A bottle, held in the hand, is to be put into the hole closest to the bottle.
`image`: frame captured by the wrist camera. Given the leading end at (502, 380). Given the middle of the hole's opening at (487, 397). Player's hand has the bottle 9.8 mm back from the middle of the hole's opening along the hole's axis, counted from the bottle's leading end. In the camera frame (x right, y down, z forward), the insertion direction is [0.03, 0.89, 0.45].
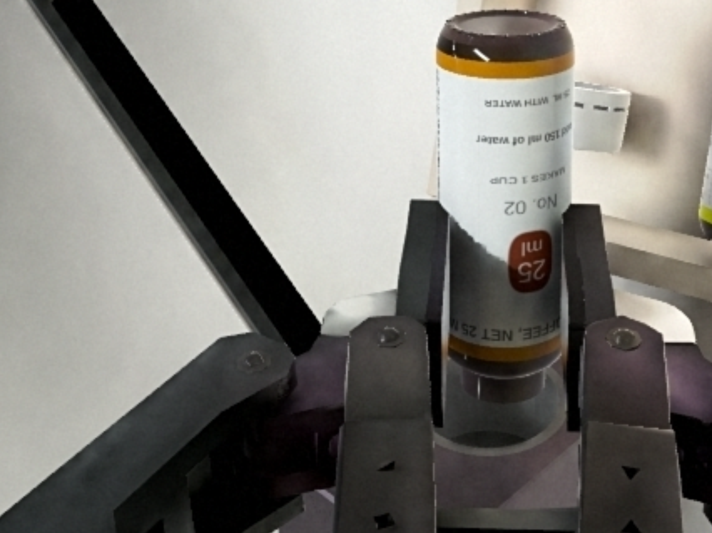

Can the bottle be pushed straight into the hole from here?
Not yet. Tilt the bottle's tail end 9 degrees nearer to the camera, pivoting on its leading end. Shift the bottle 3.0 mm to the left and 6.5 mm further from the camera. Then guide it straight in.
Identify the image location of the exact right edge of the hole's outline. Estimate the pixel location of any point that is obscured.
(558, 398)
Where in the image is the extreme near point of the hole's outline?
(487, 448)
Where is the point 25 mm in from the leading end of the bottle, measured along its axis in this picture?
(503, 260)
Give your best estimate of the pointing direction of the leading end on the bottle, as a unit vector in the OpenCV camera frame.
[0.01, 0.95, 0.30]
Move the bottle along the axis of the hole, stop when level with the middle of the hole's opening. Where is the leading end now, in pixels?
(502, 420)
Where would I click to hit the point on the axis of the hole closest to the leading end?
(487, 358)
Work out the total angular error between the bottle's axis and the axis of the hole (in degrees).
9 degrees
